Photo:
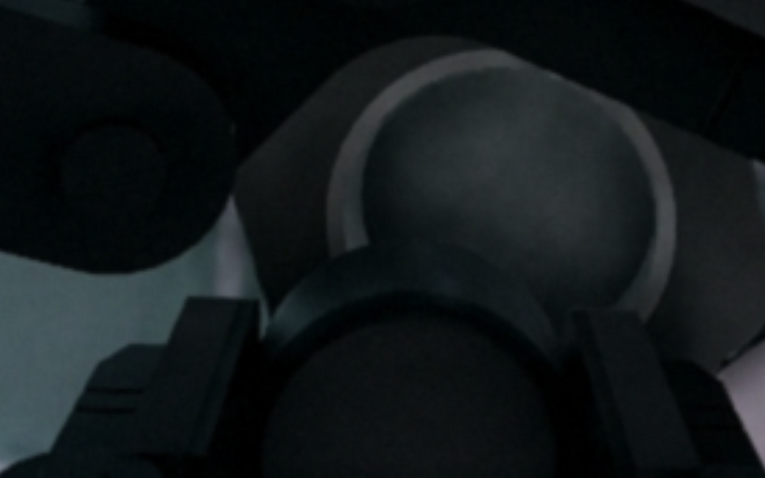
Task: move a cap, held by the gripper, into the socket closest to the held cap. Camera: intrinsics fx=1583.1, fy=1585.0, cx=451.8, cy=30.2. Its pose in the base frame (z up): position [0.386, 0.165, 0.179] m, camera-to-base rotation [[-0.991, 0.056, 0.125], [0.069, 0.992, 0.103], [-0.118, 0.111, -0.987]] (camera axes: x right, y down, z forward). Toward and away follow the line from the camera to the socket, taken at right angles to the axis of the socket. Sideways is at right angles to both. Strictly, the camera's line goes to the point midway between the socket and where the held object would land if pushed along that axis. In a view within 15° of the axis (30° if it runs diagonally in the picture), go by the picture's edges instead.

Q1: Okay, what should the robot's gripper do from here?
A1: Tilt the cap's tail end 9 deg to the left, pivoting on its leading end. Shift the cap 2 mm to the right and 18 mm toward the viewer. Then guide it straight in.
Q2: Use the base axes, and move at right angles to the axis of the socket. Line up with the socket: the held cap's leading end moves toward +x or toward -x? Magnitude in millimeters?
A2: -x, 10 mm
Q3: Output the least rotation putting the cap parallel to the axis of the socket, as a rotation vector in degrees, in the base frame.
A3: [5, 8, 0]
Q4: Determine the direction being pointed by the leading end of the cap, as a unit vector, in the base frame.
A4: [0.14, -0.08, -0.99]
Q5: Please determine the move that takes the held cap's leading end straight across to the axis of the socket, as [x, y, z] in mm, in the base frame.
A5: [-9.5, -15.1, 0.0]
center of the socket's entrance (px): [498, 223]
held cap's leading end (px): [409, 386]
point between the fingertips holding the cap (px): [409, 424]
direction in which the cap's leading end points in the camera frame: [-0.03, -0.18, 0.98]
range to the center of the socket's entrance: 15.9 cm
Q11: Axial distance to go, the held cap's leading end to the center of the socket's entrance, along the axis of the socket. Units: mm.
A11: Can't tell exactly when looking along the axis: probably 0 to 7 mm. A side view would settle it.
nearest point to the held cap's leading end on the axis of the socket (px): [495, 233]
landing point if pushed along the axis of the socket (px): [415, 372]
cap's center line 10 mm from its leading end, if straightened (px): [393, 422]
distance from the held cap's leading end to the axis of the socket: 18 mm
